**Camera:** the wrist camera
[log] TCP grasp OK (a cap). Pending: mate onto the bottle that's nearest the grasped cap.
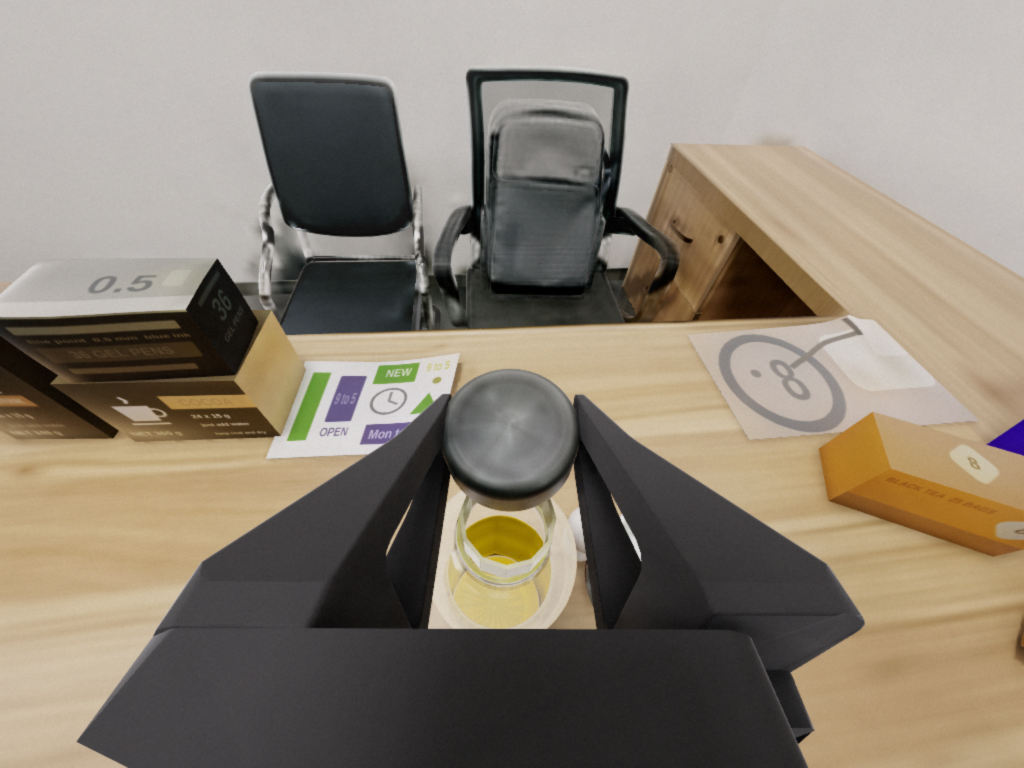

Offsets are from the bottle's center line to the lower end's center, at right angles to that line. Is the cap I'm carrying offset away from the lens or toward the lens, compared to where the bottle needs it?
It's offset away from the lens.
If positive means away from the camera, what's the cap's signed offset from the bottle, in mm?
+12.6 mm
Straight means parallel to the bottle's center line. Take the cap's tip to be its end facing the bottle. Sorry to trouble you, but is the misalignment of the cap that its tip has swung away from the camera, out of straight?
Yes
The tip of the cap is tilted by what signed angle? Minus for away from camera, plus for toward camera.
-8°
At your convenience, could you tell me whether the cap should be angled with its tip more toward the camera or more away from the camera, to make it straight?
Toward
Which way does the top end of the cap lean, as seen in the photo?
Left
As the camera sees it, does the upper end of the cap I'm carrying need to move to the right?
Yes
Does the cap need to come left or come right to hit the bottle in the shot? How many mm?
Right, 2.0 mm
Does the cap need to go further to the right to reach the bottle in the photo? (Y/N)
Y
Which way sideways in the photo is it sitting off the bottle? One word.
left
